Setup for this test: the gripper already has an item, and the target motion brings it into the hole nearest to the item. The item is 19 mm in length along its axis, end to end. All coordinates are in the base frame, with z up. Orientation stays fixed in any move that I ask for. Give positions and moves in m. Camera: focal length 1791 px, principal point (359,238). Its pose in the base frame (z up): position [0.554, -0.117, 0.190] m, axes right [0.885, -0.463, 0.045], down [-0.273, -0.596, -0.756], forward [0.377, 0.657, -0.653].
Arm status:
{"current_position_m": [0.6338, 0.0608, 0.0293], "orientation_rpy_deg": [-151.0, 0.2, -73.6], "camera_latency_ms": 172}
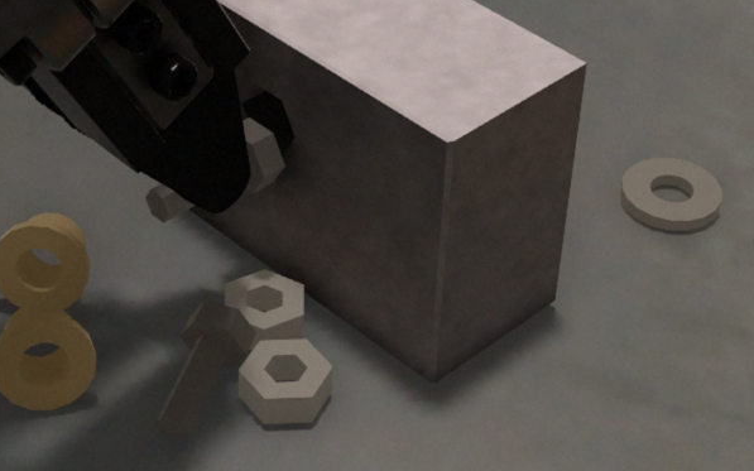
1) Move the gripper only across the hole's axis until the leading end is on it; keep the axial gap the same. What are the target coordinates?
[0.6338, 0.0608, 0.0339]
